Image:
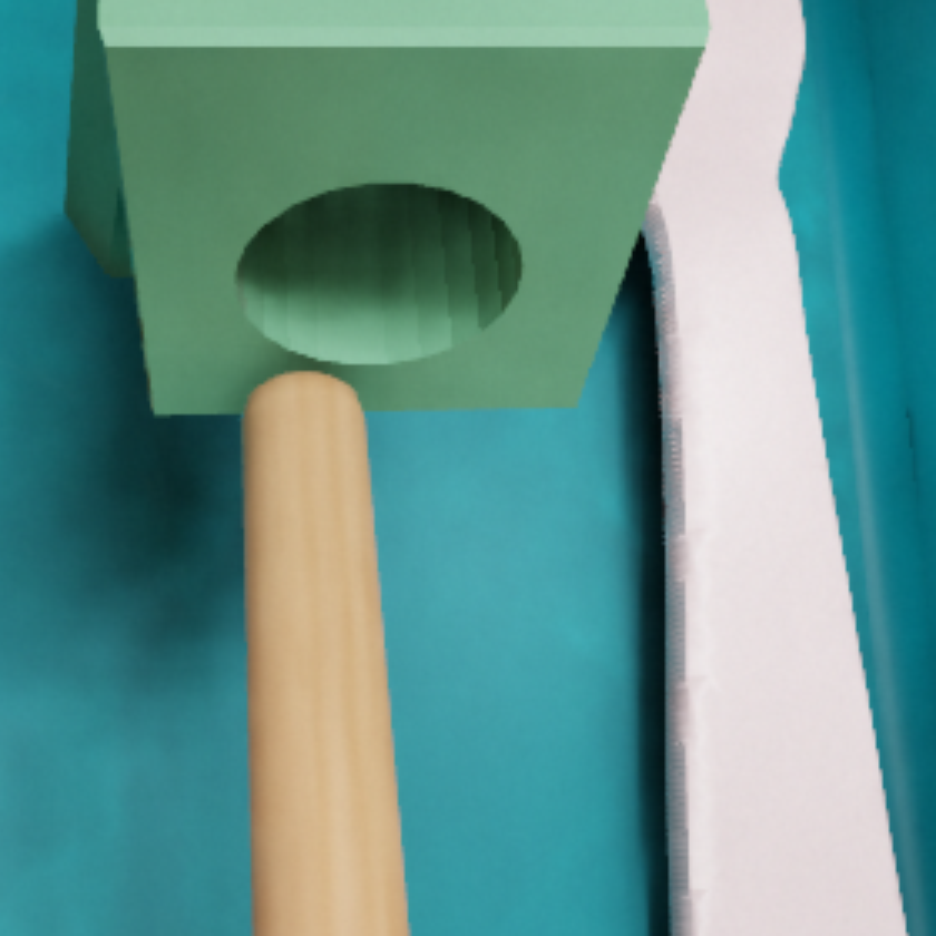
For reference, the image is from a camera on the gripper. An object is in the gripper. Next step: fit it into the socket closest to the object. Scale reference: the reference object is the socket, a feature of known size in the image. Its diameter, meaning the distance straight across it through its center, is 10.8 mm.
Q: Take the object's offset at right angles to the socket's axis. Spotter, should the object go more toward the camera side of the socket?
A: Yes
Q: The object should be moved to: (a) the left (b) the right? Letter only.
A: b
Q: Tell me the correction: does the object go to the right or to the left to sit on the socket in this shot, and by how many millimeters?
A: To the right, 3.3 millimeters
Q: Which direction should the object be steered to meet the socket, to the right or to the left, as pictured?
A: It should be steered to the right.
